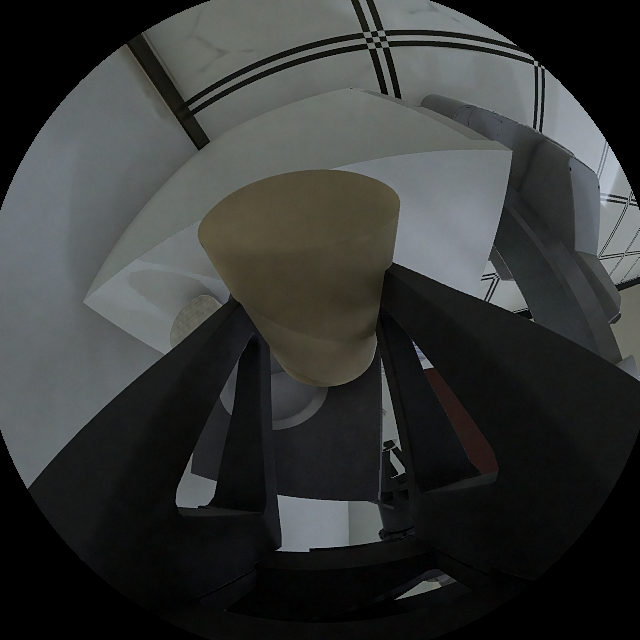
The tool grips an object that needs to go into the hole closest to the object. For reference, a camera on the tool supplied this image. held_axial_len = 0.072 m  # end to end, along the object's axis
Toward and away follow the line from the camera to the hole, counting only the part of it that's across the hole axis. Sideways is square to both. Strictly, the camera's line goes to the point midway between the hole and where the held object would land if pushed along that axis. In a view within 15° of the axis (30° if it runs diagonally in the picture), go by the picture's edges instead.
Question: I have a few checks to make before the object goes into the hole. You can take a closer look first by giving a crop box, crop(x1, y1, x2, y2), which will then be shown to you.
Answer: crop(230, 130, 550, 450)
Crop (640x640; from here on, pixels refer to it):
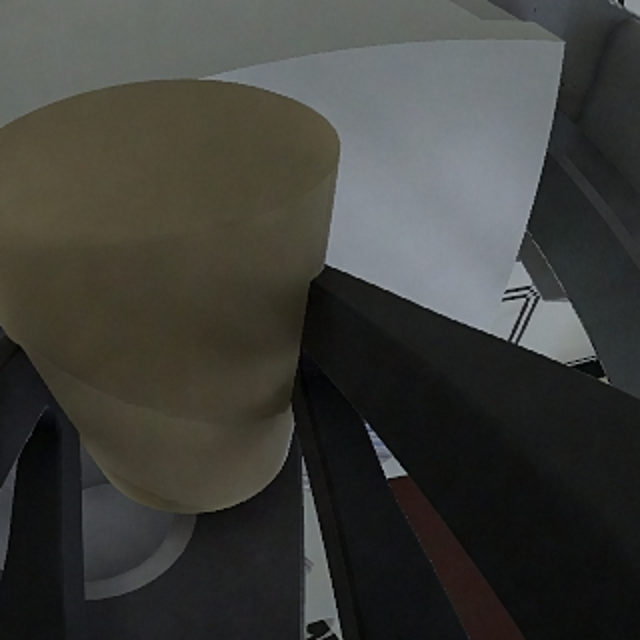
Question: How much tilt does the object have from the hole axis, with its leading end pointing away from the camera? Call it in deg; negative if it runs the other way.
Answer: -2
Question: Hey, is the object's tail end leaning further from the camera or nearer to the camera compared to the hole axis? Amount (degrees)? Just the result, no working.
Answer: 2° further
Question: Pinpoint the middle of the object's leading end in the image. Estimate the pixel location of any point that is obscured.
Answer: [192, 441]
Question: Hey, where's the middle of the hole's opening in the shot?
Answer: [80, 507]
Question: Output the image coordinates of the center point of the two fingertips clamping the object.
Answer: [167, 313]
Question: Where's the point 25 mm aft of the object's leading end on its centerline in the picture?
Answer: [180, 380]
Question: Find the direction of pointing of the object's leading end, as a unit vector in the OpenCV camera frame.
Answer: [0.11, 0.53, 0.84]
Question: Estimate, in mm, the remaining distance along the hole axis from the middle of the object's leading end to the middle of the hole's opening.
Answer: 8 mm
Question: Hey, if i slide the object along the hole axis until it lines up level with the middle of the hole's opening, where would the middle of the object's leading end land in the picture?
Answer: [194, 455]
